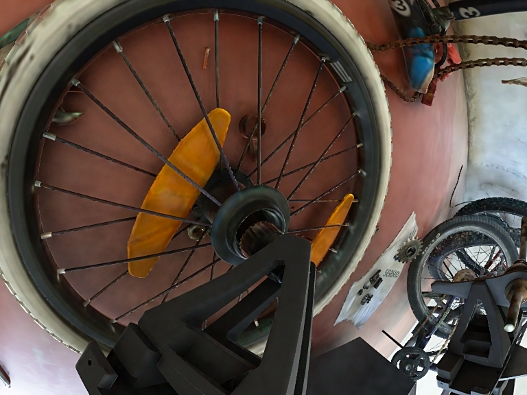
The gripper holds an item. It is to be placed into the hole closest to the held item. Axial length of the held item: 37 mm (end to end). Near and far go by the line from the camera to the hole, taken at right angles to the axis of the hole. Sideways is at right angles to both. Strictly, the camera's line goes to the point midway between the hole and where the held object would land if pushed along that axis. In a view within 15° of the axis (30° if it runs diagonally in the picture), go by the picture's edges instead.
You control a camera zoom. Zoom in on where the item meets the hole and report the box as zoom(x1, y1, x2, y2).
zoom(180, 180, 310, 310)
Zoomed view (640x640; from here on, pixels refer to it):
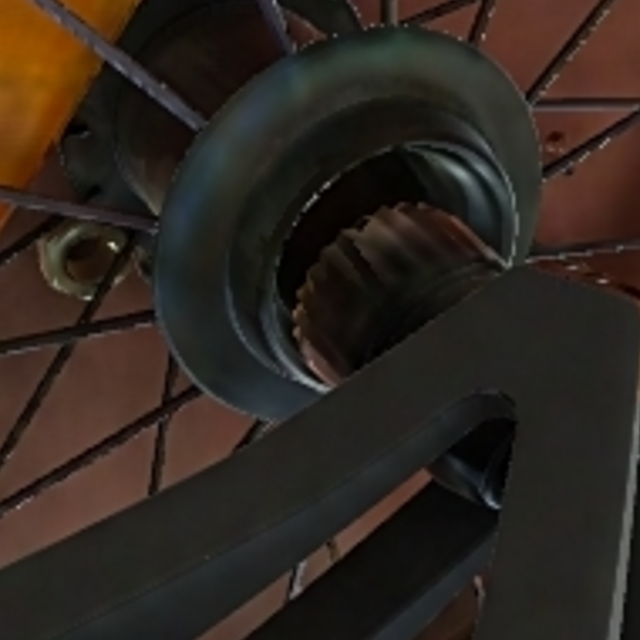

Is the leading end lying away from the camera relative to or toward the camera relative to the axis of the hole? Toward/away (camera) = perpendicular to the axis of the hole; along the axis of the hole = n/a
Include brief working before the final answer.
Leading end at (370, 280), hole at (397, 270)
Gap along the axis ≈ 8.1 mm
Pushed straight in, it lands at (338, 249)
Its miss has a component of 57.1 px toward the camera
Scale that way ≈ 6.05 px/mm
Offset = 57.1 / 6.05 = 9.4 mm
=> Toward

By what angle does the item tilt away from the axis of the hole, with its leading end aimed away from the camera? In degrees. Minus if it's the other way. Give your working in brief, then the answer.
If it were straight, the item would be seen about 42° from end-on
It's seen about 53° from end-on
Its rear end leans 53 - 42 = 11° away from the camera, so its leading end points toward the camera
=> -11
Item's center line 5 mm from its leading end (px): (396, 305)
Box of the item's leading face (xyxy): [287, 196, 447, 358]
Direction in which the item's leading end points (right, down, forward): [-0.60, -0.45, 0.66]
